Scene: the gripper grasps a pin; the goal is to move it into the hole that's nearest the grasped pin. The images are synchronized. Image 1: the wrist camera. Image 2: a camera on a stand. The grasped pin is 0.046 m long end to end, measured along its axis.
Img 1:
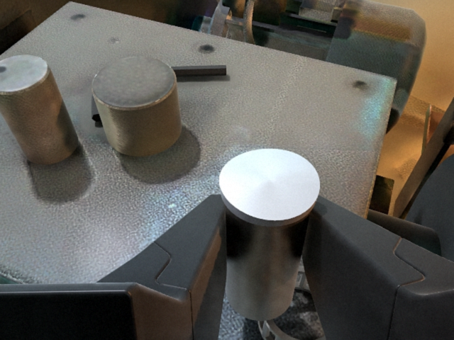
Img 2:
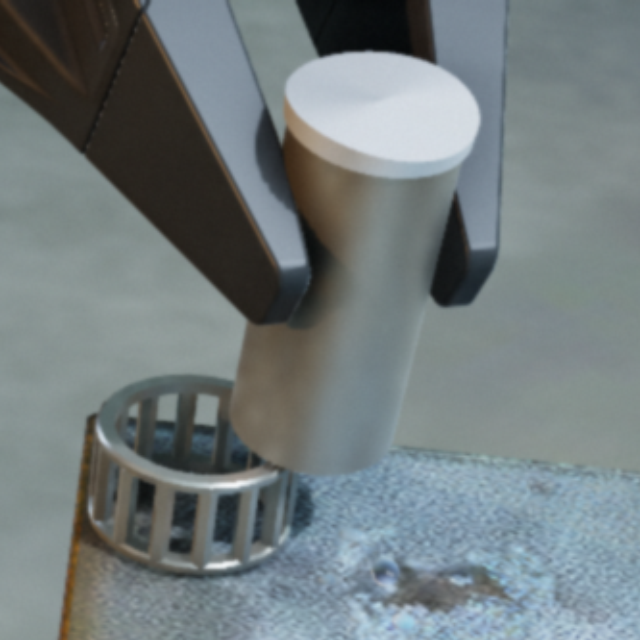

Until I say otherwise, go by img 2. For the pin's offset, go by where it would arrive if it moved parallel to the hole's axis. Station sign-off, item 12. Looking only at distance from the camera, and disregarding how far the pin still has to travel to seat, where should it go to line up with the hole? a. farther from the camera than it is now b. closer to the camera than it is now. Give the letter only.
b
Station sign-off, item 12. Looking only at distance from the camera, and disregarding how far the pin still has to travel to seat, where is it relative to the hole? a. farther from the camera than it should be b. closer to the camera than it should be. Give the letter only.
a
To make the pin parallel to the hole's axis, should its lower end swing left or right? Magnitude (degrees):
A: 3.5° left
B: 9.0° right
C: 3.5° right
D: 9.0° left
C
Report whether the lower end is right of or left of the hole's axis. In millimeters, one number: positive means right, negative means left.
13.0
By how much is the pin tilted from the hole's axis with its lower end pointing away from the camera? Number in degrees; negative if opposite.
5.9
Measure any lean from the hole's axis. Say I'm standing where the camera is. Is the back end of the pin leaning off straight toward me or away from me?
Toward
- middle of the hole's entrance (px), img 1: (302, 303)
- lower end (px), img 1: (259, 289)
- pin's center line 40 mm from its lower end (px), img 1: (267, 197)
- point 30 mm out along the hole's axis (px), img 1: (322, 254)
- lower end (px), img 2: (310, 426)
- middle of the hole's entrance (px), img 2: (200, 427)
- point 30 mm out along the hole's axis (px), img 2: (226, 205)
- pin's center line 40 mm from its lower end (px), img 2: (373, 145)
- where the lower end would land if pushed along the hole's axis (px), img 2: (309, 434)
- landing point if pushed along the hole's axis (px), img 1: (258, 291)
